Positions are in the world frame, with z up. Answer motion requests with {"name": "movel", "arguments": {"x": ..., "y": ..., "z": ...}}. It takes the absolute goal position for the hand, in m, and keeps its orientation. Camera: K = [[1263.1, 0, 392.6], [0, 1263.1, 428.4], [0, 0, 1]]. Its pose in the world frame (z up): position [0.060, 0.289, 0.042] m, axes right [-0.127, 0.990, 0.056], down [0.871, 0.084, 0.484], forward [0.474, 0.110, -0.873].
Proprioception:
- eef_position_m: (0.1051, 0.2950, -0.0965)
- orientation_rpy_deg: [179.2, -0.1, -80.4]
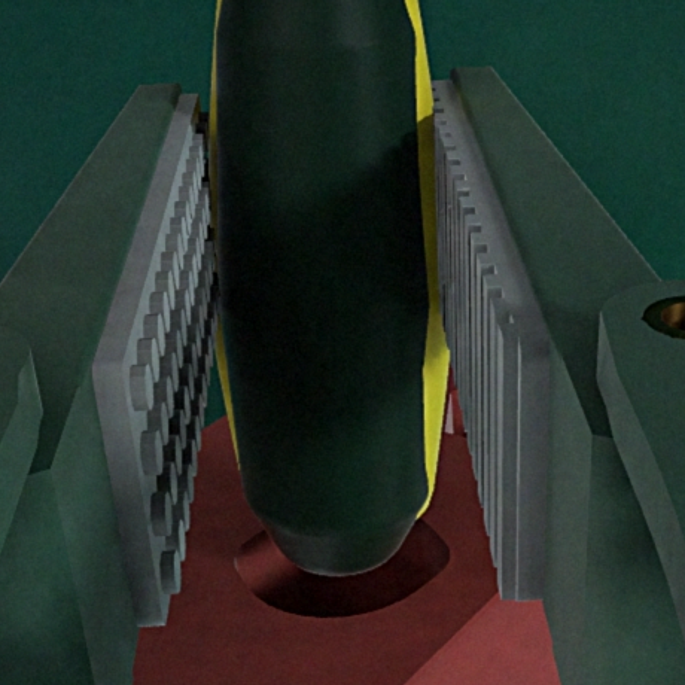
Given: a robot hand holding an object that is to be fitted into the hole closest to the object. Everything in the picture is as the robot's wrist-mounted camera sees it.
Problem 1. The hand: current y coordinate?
0.2950

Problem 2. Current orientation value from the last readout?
[179.2, -0.1, -80.4]
